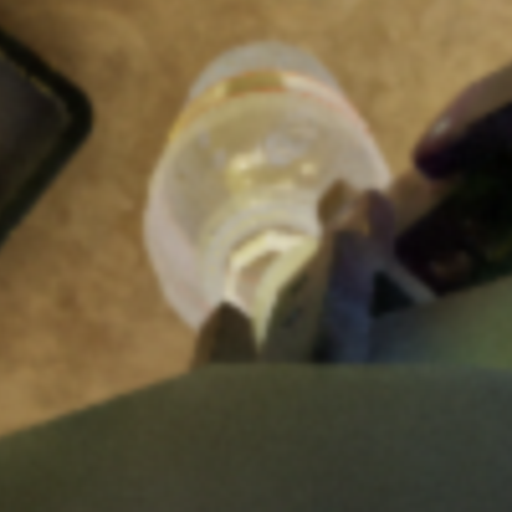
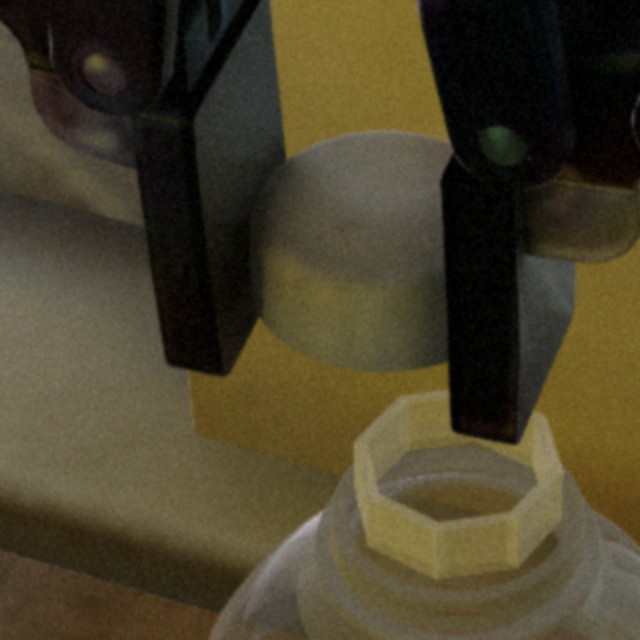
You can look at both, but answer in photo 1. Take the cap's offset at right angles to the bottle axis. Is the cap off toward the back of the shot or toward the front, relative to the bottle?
Toward the front

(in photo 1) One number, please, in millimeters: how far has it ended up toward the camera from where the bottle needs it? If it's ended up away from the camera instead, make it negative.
+3 mm

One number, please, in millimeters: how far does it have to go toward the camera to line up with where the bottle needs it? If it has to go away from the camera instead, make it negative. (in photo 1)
-3 mm

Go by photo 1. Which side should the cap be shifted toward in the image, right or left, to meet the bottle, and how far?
Left, 9 mm
